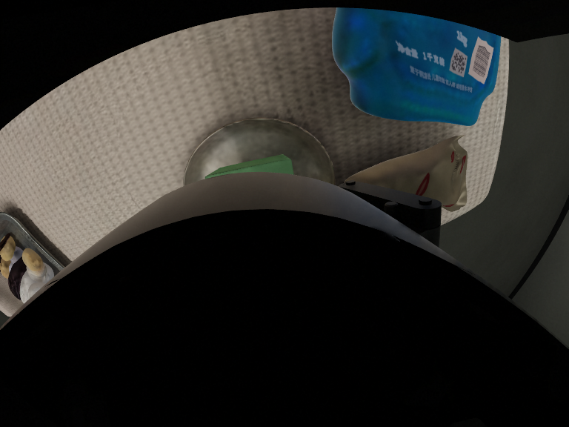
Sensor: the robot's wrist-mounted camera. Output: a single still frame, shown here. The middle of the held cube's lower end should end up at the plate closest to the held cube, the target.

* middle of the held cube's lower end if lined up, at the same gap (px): [261, 211]
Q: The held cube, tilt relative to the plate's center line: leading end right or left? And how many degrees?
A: 1° right
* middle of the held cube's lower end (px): [257, 191]
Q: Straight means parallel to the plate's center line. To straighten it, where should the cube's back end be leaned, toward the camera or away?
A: It should be leaned away from the camera.
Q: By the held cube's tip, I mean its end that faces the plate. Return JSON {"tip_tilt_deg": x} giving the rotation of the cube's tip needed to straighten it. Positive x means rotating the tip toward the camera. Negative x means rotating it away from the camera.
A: {"tip_tilt_deg": 20}
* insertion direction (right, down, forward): [-0.13, -0.61, 0.79]
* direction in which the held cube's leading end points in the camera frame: [-0.10, -0.30, 0.95]
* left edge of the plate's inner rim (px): [186, 201]
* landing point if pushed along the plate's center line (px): [256, 176]
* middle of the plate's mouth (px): [260, 194]
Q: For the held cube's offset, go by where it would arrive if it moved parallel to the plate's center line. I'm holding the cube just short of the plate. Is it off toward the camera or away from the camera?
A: It's off toward the camera.
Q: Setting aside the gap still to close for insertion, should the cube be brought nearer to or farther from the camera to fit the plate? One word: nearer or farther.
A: farther
